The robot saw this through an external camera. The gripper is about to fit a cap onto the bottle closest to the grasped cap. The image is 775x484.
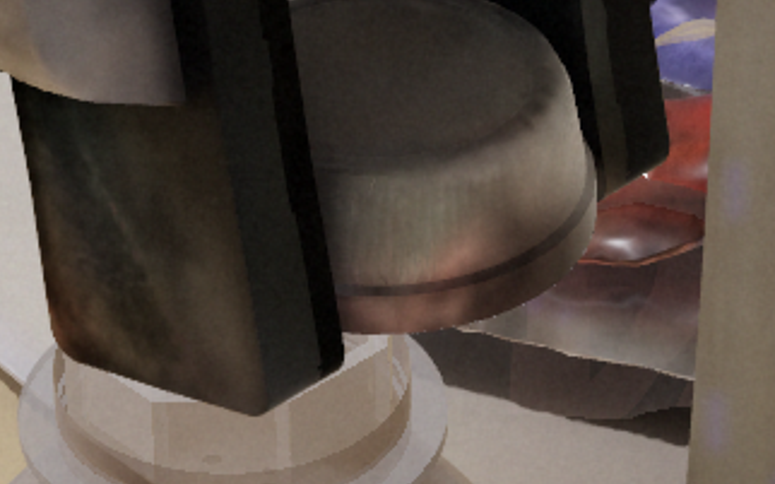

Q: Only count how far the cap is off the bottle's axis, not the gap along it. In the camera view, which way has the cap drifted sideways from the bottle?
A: To the right
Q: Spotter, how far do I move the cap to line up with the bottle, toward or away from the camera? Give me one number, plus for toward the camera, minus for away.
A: -2 mm
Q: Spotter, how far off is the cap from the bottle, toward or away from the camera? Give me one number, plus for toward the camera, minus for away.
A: +2 mm
